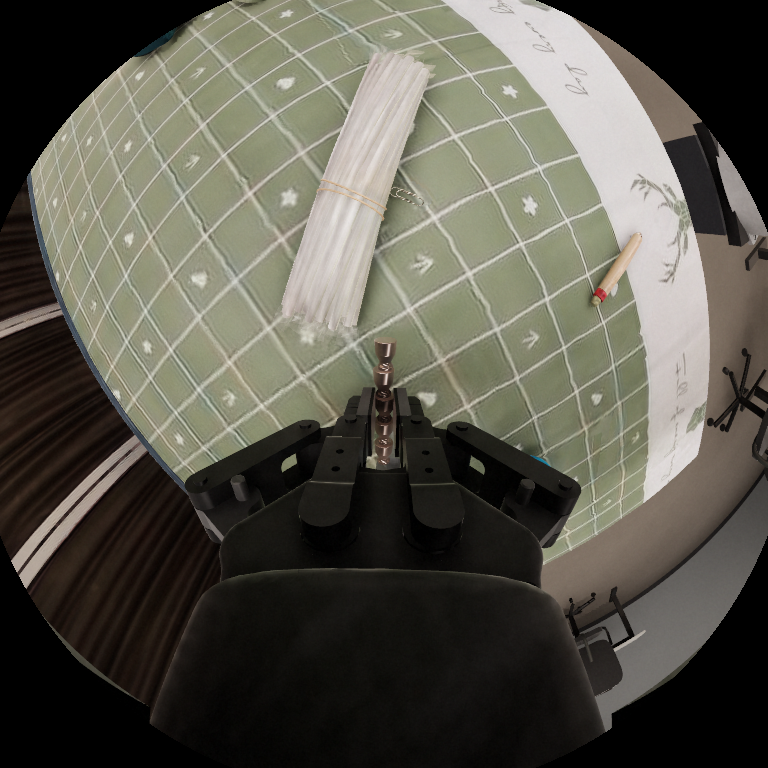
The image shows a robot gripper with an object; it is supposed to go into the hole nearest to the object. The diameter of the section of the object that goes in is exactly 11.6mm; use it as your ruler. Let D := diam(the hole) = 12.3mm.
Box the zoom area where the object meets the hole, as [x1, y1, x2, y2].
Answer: [310, 390, 410, 490]
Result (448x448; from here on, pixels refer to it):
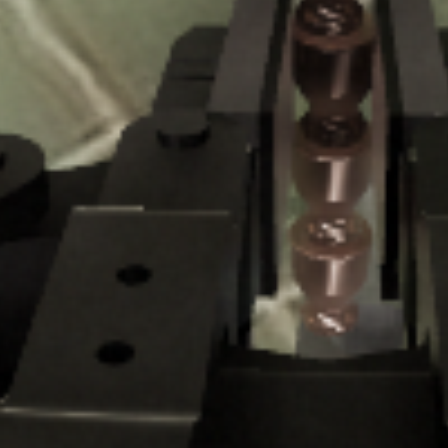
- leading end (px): [329, 319]
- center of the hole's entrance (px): [371, 328]
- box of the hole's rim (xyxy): [329, 303, 413, 355]
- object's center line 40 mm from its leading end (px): [332, 78]
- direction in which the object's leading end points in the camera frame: [-0.01, 0.90, 0.43]
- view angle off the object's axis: 49.0°
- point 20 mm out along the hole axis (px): [363, 216]
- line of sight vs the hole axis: 50.9°
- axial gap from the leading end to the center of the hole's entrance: 4 mm
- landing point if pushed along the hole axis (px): [331, 339]
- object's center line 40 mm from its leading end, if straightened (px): [306, 73]
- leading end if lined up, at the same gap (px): [370, 309]
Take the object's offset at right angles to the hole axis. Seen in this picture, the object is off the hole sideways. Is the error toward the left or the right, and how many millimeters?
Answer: Toward the left, 6 mm
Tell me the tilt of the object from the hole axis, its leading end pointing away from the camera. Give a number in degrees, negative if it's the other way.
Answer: +2.5
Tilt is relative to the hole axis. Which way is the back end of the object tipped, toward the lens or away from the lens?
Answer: Toward the lens
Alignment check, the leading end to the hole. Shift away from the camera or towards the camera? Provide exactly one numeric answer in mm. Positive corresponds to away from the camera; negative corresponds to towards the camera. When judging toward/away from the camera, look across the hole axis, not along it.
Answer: +2
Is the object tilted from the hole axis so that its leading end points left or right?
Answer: left
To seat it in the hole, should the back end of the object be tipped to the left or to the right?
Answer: left
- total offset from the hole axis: 6 mm
